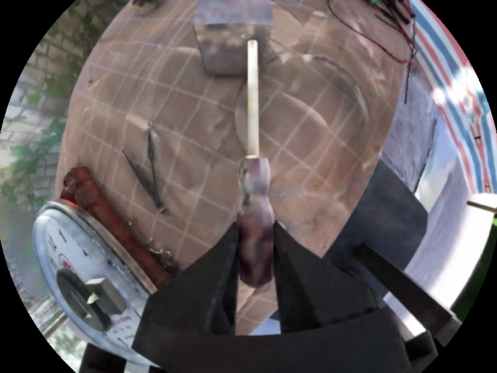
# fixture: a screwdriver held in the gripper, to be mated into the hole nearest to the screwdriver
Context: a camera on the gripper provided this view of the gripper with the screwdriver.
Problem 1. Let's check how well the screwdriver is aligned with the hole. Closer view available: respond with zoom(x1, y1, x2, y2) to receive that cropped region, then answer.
zoom(210, 0, 310, 100)
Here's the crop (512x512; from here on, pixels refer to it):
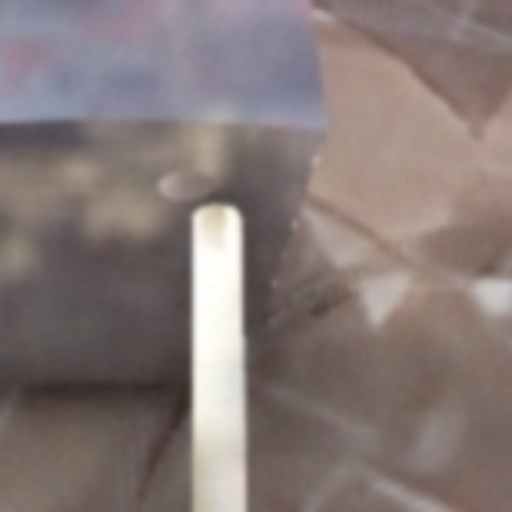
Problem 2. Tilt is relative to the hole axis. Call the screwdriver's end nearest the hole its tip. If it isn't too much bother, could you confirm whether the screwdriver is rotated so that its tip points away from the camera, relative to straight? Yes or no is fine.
Yes
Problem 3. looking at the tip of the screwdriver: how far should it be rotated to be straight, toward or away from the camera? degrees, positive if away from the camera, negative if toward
-2°
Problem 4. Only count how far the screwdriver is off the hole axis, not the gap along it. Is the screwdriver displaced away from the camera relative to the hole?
Yes
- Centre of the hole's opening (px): x=186, y=185
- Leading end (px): x=216, y=217
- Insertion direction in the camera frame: [-0.02, -0.99, -0.14]
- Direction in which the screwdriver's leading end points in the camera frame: [-0.03, -0.99, -0.11]
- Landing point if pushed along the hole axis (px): x=215, y=201
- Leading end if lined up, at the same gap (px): x=186, y=202
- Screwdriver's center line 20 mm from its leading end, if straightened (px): x=220, y=333
